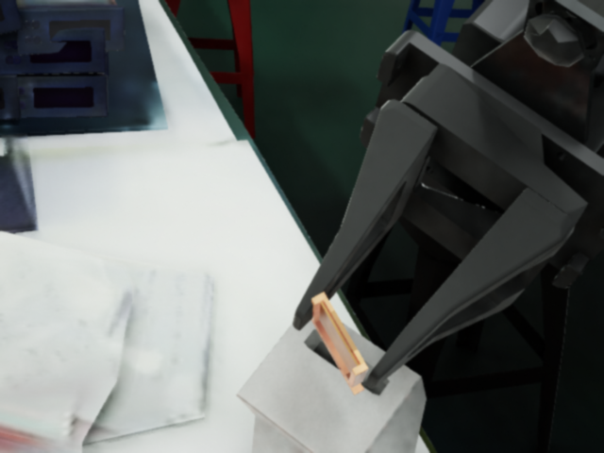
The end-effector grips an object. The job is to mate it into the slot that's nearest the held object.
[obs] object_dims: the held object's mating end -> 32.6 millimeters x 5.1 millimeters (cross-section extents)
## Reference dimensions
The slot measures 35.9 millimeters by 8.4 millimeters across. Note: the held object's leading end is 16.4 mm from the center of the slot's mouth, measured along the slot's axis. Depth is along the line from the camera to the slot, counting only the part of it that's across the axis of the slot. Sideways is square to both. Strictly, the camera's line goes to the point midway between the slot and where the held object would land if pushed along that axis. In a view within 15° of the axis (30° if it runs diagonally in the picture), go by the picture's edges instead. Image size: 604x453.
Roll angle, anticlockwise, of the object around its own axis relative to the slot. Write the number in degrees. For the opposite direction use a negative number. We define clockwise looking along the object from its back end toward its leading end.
-23
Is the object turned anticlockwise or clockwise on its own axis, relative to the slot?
Clockwise
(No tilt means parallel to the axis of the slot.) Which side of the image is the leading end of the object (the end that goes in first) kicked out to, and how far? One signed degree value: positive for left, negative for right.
6°
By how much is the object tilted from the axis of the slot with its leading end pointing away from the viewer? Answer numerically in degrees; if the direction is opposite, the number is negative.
11
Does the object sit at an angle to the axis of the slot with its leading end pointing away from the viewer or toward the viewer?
Away
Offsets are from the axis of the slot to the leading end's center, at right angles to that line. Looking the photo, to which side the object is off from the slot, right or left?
Left
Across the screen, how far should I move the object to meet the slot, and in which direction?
2.0 mm to the right
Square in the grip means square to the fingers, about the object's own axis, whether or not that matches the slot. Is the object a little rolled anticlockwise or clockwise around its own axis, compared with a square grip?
Clockwise
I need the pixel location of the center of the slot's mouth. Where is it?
[346, 361]
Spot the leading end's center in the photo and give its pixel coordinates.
[336, 352]
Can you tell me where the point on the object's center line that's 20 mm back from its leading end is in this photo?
[338, 342]
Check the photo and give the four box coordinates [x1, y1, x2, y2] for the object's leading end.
[309, 311, 364, 395]
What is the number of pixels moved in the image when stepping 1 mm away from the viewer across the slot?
2.6
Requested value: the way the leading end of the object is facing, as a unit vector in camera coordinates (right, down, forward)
[0.00, 0.31, 0.95]
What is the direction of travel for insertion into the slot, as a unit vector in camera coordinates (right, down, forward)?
[0.18, 0.43, 0.88]
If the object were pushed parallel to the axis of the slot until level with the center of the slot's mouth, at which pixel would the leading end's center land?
[342, 366]
